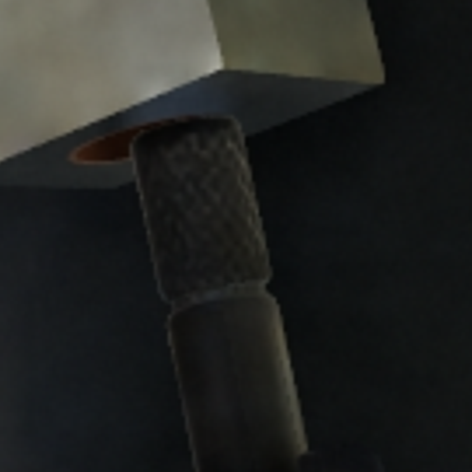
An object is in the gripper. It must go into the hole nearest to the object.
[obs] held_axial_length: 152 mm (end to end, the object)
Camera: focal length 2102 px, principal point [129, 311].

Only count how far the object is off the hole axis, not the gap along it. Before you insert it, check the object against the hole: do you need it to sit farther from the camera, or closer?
Farther

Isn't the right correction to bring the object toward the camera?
No

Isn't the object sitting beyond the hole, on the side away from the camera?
No

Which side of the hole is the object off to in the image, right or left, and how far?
Right, 2.8 mm

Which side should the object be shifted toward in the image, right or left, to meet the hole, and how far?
Left, 2.8 mm

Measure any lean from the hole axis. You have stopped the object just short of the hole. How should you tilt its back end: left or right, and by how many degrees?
Right, 2°

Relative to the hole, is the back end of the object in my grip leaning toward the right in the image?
No

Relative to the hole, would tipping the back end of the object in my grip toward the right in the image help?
Yes

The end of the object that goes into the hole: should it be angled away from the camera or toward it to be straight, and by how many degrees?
Away from the camera, 4°

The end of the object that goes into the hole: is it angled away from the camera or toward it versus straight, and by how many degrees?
Toward the camera, 4°
